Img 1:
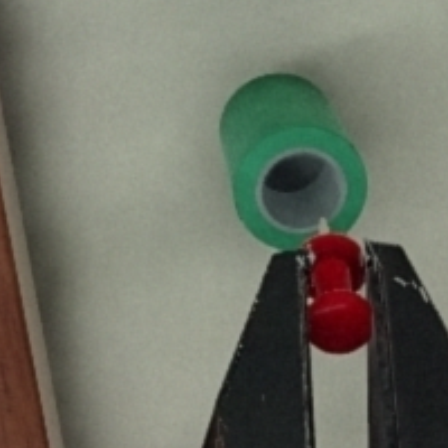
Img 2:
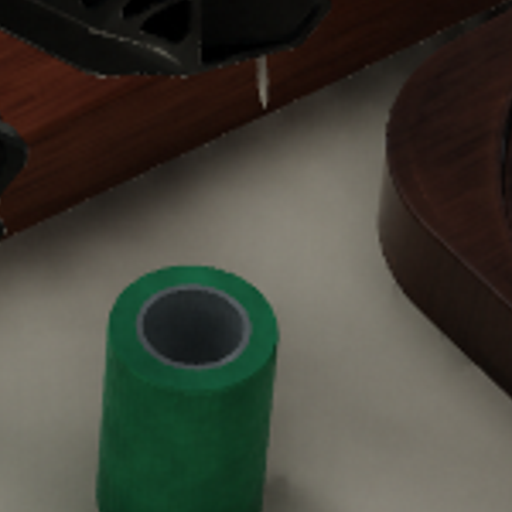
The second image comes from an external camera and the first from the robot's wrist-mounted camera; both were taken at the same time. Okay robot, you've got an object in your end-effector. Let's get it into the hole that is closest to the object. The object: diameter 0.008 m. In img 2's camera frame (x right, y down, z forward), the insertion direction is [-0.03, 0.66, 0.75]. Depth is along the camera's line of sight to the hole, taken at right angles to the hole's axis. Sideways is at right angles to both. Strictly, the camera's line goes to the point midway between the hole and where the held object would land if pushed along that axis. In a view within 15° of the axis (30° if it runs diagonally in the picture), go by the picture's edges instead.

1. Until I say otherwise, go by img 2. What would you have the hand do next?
Tilt the object's back end 6° to the right, pivoting on its leading end. Shift the object 6 mm to the left and 6 mm nearer to the camera. Then slide it straight in.
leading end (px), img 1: (321, 217)
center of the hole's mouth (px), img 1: (301, 191)
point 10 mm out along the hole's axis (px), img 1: (311, 217)
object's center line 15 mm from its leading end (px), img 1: (332, 282)
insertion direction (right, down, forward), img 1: [-0.10, -0.30, 0.95]
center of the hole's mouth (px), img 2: (193, 326)
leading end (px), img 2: (264, 107)
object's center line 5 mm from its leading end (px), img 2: (262, 73)
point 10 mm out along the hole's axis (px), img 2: (198, 264)
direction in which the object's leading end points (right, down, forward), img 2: [0.08, 0.67, 0.73]
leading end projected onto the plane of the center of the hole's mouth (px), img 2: (247, 293)
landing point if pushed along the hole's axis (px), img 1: (289, 138)
